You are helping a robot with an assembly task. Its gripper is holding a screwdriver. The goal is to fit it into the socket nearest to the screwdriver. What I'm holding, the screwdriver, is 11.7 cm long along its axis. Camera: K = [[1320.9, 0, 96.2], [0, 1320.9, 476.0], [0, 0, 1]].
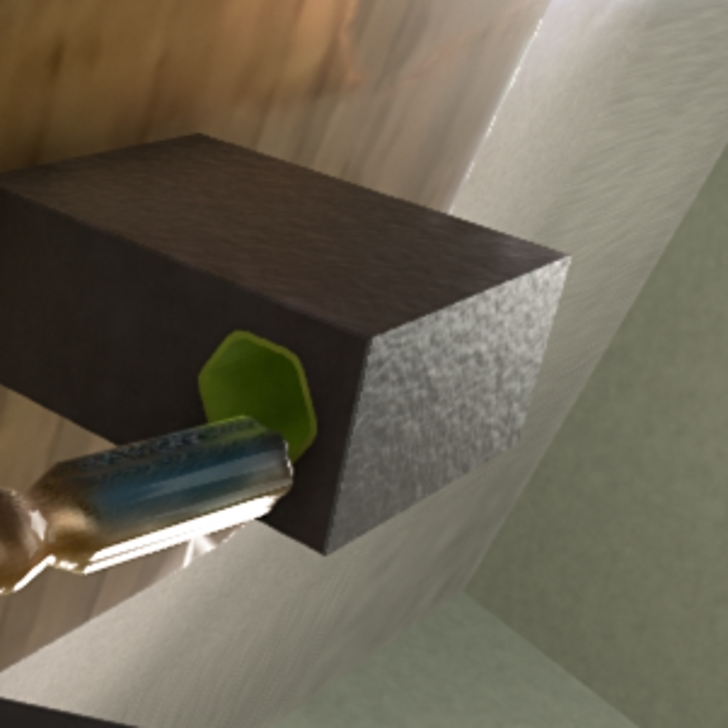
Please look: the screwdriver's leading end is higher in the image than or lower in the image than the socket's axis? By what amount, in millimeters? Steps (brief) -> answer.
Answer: Leading end at [267, 460], socket at [255, 404]
Gap along the axis ≈ 2.0 mm
Pushed straight in, it lands at [275, 456]
Its miss has a component of 55.2 px down in the image
Scale that way ≈ 7.13 px/mm
Offset = 55.2 / 7.13 = 7.7 mm
=> Lower, 7.7 mm

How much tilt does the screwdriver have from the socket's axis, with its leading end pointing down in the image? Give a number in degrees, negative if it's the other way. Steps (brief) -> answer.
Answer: Leading end at [267, 460]
30 mm back along its center line: [114, 504]
If it were straight, that would be at [121, 530]
The difference has a component of 26.3 px up in the image
At about 8.05 px/mm, that's 26.3 / 8.05 = 3.3 mm
Its back end leans asin(3.3 / 30) = 6° that way, so its leading end points down in the image
=> +6
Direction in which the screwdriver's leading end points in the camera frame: [0.72, -0.19, 0.67]
